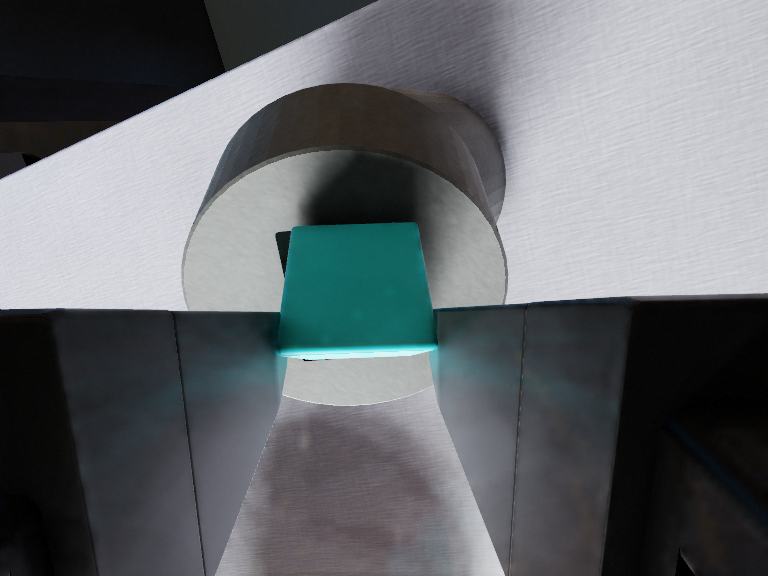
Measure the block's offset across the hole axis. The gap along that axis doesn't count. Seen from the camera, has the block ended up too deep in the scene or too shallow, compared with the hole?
Too shallow
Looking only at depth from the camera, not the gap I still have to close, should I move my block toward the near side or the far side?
Toward the far side.
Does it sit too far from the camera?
No.
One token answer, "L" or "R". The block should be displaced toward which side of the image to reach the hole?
L
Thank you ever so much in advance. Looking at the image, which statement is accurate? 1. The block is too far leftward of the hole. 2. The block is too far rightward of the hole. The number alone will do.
2
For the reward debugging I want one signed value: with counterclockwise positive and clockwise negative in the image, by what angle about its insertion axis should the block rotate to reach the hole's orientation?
4°
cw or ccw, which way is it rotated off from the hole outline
cw
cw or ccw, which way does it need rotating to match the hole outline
ccw
